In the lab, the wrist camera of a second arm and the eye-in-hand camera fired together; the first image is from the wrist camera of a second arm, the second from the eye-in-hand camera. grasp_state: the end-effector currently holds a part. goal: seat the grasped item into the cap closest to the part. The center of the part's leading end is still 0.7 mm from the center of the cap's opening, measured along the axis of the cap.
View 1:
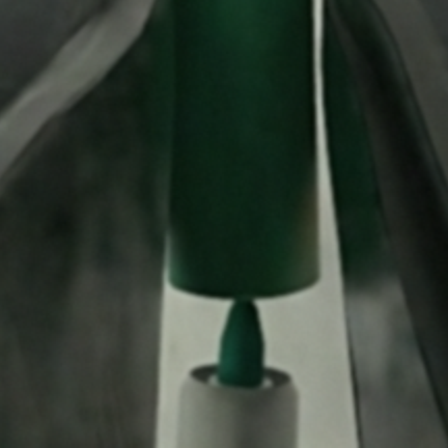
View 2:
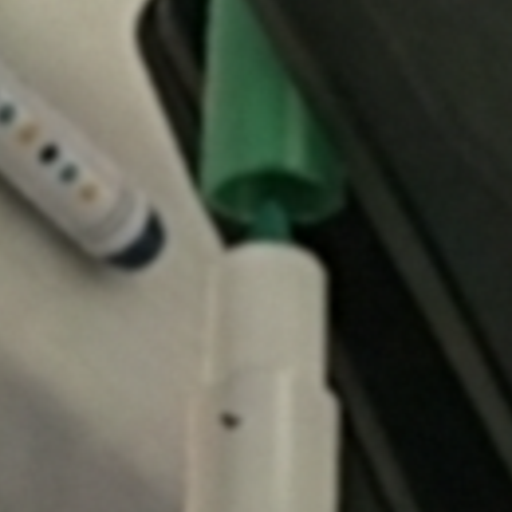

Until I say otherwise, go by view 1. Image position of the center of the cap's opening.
(244, 286)

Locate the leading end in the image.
(244, 294)

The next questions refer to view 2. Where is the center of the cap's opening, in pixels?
(272, 196)

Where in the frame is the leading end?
(269, 202)

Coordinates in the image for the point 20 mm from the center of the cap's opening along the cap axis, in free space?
(262, 414)

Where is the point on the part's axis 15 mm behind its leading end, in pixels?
(265, 360)

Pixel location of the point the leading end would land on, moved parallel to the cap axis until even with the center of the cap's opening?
(270, 196)

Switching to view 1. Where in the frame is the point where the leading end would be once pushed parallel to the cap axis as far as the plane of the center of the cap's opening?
(244, 285)

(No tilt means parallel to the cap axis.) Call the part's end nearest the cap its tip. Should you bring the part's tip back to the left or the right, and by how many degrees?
The left, 4°

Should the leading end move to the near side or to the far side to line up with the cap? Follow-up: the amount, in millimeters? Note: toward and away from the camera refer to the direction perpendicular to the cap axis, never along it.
0.2 mm to the near side
